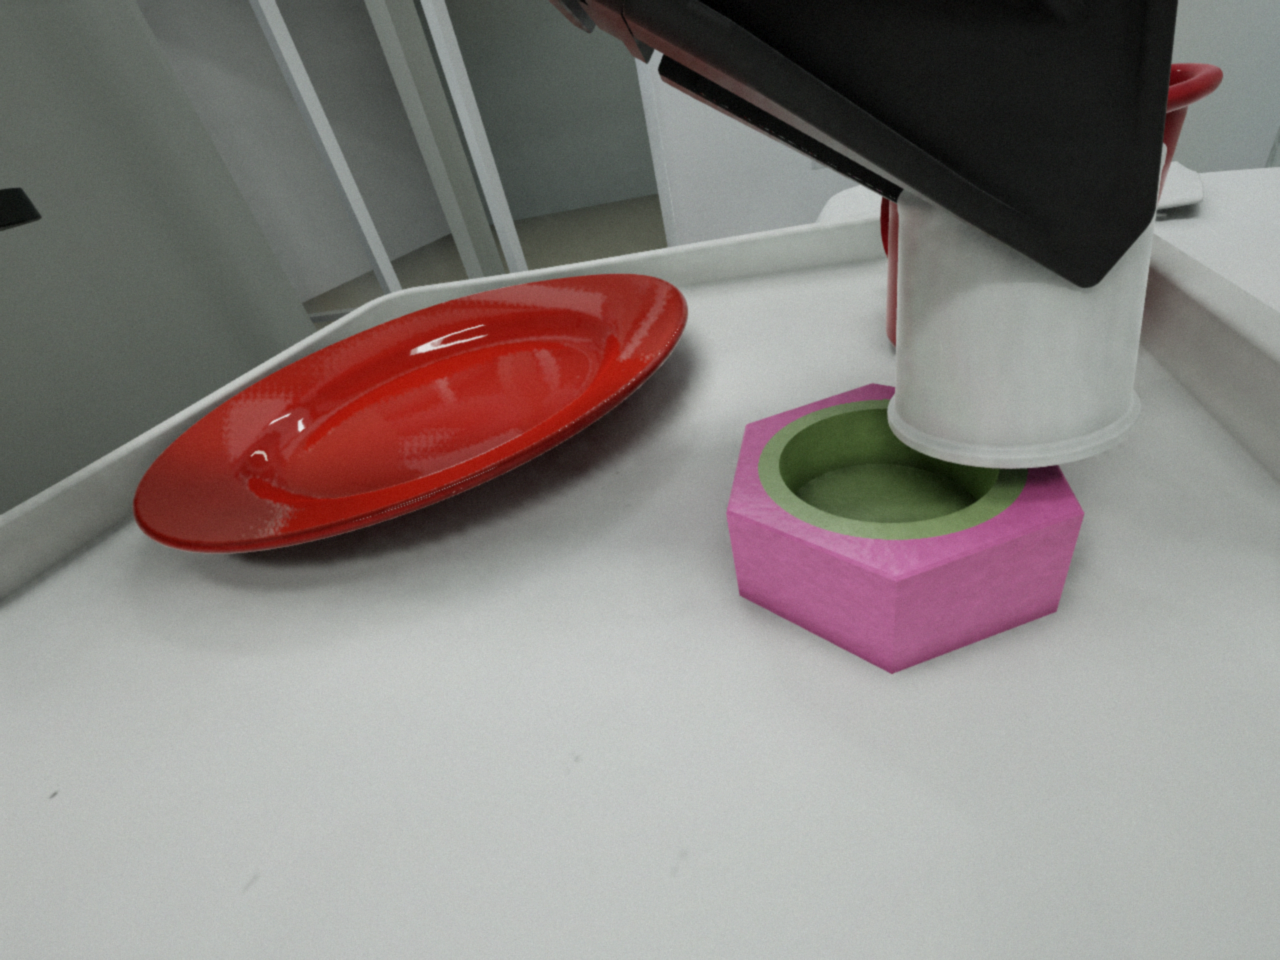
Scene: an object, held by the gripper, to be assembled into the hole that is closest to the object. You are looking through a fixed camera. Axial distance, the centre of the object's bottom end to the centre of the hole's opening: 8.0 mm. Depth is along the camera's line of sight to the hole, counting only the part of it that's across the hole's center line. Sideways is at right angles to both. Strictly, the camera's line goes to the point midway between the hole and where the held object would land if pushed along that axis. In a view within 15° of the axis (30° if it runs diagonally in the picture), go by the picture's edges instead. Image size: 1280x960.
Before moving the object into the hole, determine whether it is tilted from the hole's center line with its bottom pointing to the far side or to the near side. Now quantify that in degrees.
near side, 1.4°
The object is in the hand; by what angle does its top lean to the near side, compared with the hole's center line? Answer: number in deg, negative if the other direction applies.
-1.4
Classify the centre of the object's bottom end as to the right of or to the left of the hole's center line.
right
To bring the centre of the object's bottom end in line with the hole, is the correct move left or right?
left
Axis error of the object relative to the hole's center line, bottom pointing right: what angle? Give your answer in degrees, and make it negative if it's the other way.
+3.7
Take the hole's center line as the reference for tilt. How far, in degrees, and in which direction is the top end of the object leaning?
3.7° to the left
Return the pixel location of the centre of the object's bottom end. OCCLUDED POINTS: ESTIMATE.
(1001, 412)
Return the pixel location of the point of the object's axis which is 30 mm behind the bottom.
(1011, 274)
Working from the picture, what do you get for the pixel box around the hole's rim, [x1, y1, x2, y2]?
[778, 408, 999, 523]
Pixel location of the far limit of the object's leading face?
(998, 368)
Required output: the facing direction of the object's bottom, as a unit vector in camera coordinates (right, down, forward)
[0.26, 0.83, 0.50]
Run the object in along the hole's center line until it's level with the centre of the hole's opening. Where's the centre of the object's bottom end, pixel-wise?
(996, 443)
